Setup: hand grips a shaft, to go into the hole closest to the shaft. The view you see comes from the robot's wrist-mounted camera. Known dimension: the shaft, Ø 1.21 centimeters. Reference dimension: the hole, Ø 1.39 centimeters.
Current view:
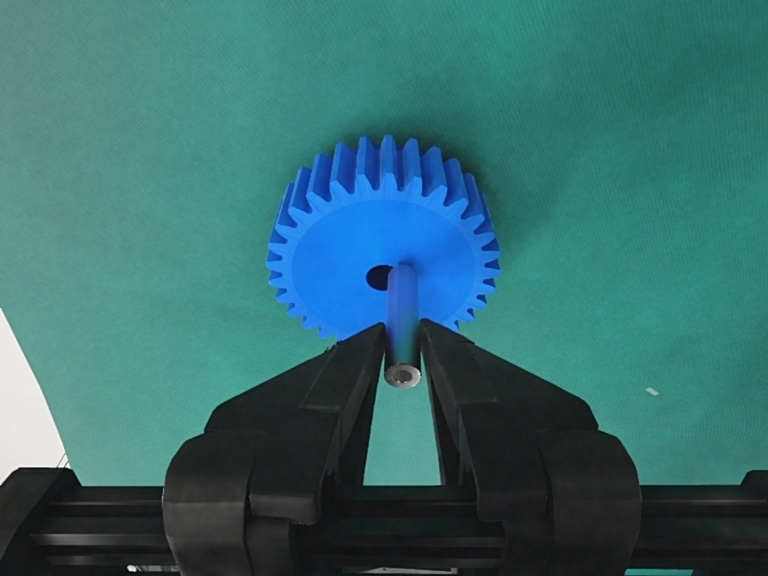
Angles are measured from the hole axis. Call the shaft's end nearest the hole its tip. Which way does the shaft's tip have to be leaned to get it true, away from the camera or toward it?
Toward
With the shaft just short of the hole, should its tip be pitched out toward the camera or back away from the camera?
Out toward the camera
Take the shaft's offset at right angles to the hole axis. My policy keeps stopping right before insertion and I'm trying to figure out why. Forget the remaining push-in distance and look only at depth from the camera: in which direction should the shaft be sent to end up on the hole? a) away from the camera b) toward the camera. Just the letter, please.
a
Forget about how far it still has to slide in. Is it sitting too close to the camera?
Yes
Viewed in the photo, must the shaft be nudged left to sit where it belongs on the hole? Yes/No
Yes
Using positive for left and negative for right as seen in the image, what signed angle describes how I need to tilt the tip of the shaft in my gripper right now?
2°
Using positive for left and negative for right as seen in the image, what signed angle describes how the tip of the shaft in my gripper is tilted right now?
-2°
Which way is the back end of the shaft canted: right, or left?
It's canted left.
